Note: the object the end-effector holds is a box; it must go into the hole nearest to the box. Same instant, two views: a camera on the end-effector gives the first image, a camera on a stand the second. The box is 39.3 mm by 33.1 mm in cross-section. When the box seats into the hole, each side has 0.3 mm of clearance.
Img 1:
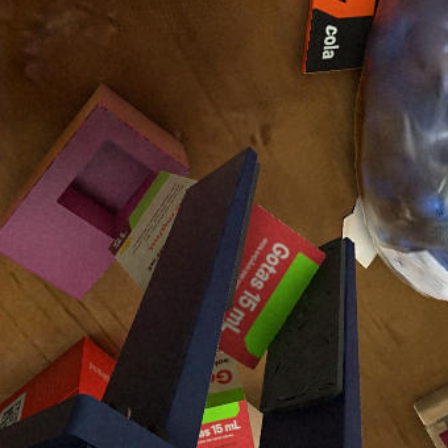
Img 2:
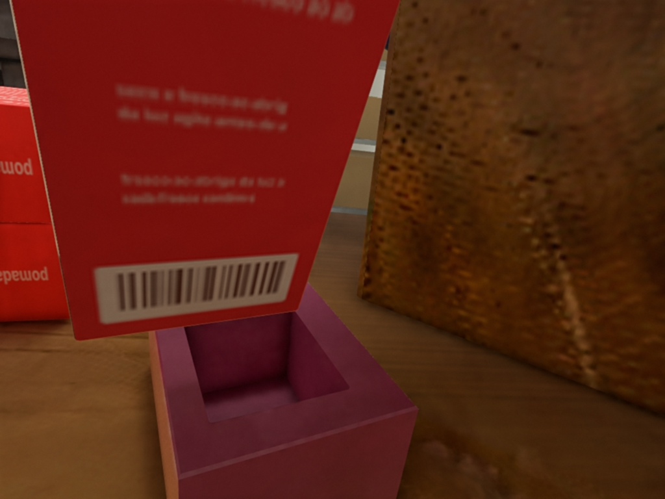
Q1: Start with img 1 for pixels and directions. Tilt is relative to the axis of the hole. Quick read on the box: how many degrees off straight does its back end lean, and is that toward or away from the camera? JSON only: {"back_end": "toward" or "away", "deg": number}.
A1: {"back_end": "toward", "deg": 16}
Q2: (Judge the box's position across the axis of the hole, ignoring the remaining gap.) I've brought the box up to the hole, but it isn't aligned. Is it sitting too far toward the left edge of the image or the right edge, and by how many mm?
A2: The right edge, 23.9 mm
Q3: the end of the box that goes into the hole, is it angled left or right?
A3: left
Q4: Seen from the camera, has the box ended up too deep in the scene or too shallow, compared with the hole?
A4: Too deep
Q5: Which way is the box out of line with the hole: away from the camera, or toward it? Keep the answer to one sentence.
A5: It is out of line away from the camera.
